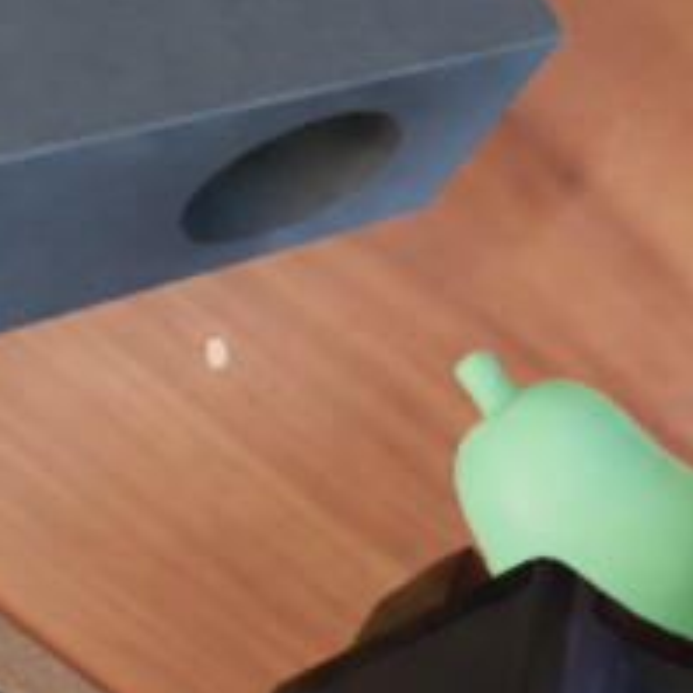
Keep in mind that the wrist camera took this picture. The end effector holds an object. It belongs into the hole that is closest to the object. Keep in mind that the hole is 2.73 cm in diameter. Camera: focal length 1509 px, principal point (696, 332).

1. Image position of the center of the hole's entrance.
(293, 179)

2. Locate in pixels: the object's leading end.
(467, 357)

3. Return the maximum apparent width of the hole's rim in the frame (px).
246 px

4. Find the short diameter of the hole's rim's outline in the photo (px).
86 px

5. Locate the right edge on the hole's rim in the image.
(402, 124)

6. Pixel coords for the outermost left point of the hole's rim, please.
(182, 236)

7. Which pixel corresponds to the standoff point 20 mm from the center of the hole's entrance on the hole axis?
(376, 330)

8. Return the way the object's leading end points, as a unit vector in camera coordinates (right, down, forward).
[-0.58, -0.81, 0.03]

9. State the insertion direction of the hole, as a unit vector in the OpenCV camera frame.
[-0.50, -0.86, 0.14]

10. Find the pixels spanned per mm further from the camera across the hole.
3.1

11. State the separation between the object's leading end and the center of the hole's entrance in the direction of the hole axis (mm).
27 mm

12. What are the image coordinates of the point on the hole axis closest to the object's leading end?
(407, 386)

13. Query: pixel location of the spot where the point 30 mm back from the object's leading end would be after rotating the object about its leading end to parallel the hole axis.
(598, 592)

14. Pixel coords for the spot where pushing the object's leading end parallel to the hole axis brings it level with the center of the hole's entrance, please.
(354, 153)

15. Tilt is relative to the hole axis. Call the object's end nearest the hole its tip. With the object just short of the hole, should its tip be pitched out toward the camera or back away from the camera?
Back away from the camera

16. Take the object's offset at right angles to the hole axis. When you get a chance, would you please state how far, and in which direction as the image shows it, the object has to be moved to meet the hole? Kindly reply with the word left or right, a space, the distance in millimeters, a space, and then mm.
left 7 mm

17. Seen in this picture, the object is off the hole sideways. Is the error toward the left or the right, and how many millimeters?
Toward the right, 7 mm

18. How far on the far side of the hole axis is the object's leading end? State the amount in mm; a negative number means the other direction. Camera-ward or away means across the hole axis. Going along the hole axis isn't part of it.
1

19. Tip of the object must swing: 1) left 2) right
2

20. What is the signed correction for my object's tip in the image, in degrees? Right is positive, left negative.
6°
